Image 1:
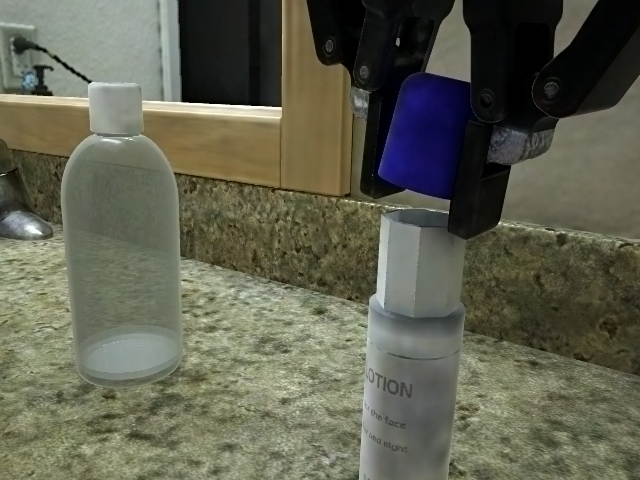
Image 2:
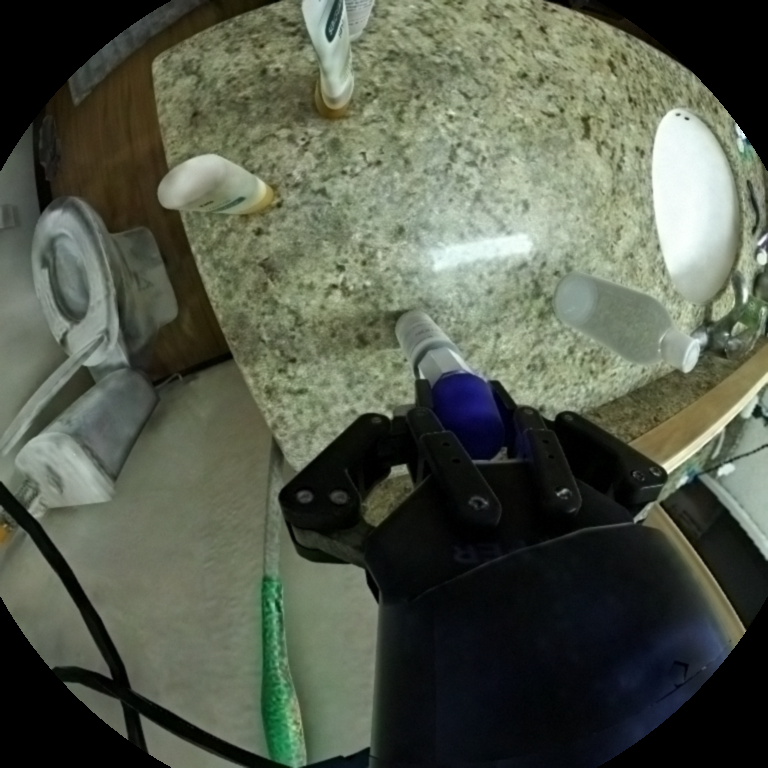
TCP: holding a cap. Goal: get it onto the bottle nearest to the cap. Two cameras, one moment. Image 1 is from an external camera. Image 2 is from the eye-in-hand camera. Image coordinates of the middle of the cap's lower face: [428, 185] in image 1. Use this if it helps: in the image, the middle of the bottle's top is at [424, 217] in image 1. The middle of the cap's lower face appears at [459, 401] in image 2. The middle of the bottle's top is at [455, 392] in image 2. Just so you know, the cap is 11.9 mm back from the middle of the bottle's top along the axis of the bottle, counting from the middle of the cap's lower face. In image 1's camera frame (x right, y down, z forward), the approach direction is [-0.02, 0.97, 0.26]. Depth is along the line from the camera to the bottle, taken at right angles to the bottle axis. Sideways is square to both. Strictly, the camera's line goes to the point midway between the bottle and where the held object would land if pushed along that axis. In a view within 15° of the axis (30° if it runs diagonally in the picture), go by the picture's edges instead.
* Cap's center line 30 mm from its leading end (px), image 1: [452, 98]
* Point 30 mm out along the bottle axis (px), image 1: [430, 131]
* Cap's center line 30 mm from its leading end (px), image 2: [468, 440]
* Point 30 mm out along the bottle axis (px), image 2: [473, 422]
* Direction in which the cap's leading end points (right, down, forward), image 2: [0.05, -0.56, 0.83]
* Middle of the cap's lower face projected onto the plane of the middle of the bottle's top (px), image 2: [452, 390]
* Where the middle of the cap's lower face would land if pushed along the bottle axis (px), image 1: [425, 218]
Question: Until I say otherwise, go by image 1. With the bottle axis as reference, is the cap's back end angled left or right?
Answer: Right
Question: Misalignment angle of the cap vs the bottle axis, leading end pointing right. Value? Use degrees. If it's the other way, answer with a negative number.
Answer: -11
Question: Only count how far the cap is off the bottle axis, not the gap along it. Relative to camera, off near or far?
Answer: Near
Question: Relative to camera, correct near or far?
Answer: Far
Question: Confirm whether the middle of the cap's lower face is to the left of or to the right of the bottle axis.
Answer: Right
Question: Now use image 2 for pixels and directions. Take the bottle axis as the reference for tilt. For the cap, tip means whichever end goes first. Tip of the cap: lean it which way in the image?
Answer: Left
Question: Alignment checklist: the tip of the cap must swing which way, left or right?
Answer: left
